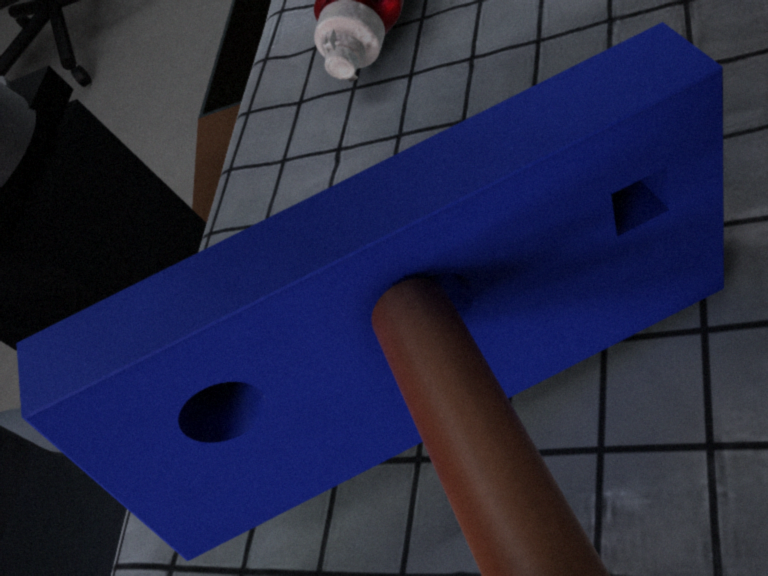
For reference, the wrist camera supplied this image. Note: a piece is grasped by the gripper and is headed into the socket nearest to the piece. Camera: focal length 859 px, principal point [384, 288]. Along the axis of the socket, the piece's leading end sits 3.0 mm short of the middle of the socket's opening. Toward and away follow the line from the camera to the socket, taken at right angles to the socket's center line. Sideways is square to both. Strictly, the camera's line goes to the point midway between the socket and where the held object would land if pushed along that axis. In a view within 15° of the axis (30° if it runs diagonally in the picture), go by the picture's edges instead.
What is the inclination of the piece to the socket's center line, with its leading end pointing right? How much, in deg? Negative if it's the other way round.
+1

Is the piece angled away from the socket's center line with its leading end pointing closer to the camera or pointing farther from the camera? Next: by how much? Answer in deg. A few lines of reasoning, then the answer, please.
Leading end at [409, 310]
50 mm back along its center line: [465, 420]
If it were straight, that would be at [475, 429]
The difference has a component of 11.7 px closer to the camera
At about 2.03 px/mm, that's 11.7 / 2.03 = 5.8 mm
Its tail end leans asin(5.8 / 50) = 7° that way, so its leading end points farther from the camera
Final answer: farther, 7°

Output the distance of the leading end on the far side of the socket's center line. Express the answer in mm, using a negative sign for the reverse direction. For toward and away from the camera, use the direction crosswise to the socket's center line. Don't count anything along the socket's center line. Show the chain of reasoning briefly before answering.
Leading end at [409, 310], socket at [433, 306]
Gap along the axis ≈ 3.0 mm
Pushed straight in, it lands at [406, 304]
Its miss has a component of 16.0 px closer to the camera
Scale that way ≈ 2.06 px/mm
Offset = 16.0 / 2.06 = 7.8 mm
Final answer: -7.8

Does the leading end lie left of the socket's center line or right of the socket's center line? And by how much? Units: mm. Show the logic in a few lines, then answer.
Leading end at [409, 310], socket at [433, 306]
Gap along the axis ≈ 3.0 mm
Pushed straight in, it lands at [406, 304]
Its miss has a component of 22.6 px left
Scale that way ≈ 3.11 px/mm
Offset = 22.6 / 3.11 = 7.3 mm
Final answer: left, 7.3 mm
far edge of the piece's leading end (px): [424, 335]
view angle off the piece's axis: 42°
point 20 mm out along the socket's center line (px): [458, 349]
